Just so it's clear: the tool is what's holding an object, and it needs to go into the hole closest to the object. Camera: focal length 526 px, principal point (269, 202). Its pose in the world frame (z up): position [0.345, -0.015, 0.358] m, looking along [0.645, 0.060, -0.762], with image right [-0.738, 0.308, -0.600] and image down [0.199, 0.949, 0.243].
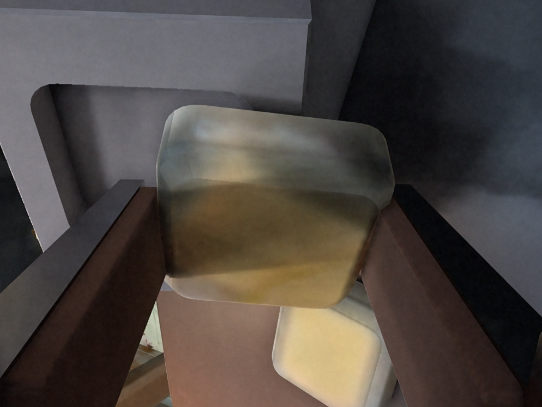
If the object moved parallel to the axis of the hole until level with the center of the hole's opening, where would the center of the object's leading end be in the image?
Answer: (267, 179)
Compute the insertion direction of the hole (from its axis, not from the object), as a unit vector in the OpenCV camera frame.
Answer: [0.02, -0.68, 0.73]
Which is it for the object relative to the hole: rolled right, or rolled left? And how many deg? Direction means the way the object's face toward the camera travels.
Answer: right, 6°
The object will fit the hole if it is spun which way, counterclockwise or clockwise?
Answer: counterclockwise
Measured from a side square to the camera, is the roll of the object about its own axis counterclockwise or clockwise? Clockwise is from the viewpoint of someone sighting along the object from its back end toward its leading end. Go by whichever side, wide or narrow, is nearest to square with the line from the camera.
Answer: clockwise
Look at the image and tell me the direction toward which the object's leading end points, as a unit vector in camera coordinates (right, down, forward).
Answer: [0.01, -0.73, 0.69]
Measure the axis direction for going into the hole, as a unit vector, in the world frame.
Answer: [0.32, -0.60, -0.73]
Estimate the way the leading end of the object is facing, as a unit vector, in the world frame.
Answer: [0.29, -0.65, -0.70]
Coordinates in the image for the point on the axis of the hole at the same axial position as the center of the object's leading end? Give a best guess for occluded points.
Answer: (150, 188)
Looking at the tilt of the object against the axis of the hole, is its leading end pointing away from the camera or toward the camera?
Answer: toward
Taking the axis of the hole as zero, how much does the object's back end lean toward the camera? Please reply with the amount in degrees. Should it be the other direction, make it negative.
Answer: -3
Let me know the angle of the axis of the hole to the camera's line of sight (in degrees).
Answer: 42°
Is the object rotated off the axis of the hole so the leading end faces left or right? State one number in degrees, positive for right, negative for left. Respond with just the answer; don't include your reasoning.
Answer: -1
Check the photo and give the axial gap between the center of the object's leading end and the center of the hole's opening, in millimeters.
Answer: 3.0 mm
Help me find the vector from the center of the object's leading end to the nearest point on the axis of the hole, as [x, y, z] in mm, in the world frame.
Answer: [14.5, -6.5, 11.6]
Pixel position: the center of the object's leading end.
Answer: (267, 190)
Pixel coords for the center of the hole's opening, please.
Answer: (153, 176)
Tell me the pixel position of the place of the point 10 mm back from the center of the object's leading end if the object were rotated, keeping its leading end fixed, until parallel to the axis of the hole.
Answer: (265, 234)
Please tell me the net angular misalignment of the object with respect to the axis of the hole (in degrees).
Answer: 4°
